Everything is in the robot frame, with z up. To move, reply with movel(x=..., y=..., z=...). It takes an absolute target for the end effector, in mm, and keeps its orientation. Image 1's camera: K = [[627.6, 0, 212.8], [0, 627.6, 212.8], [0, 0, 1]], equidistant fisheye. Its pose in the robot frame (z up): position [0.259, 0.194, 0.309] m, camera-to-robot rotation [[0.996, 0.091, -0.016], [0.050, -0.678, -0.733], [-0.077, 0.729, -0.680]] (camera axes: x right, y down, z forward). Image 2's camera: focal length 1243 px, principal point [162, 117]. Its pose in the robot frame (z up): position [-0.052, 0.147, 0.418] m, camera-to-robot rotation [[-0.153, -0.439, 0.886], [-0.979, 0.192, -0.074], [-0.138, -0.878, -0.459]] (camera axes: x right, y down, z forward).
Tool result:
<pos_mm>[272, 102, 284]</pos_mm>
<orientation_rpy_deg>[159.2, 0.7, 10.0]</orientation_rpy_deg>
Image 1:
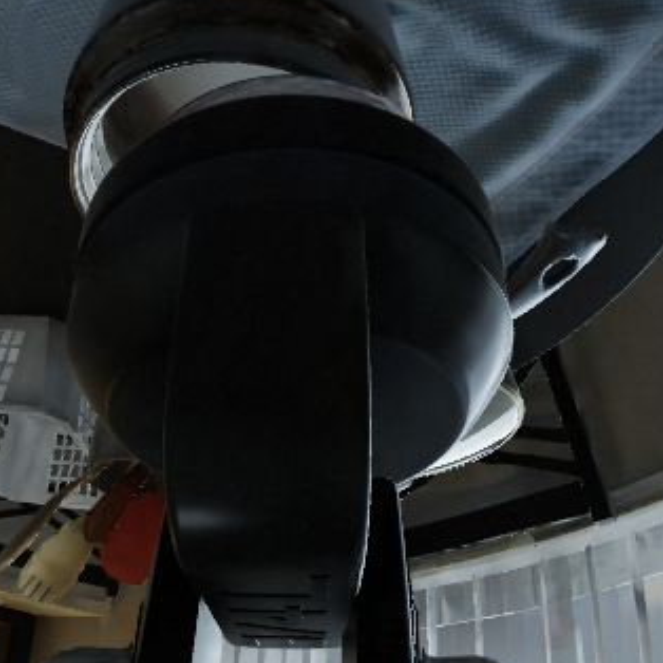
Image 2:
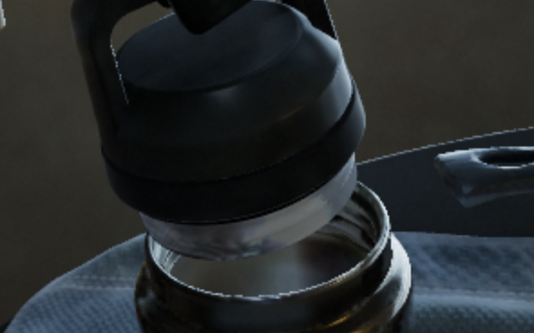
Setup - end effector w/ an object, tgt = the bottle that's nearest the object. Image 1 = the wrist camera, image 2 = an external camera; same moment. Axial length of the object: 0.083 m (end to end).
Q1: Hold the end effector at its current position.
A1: movel(x=272, y=102, z=284)
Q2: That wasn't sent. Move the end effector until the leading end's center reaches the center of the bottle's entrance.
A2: movel(x=260, y=100, z=278)
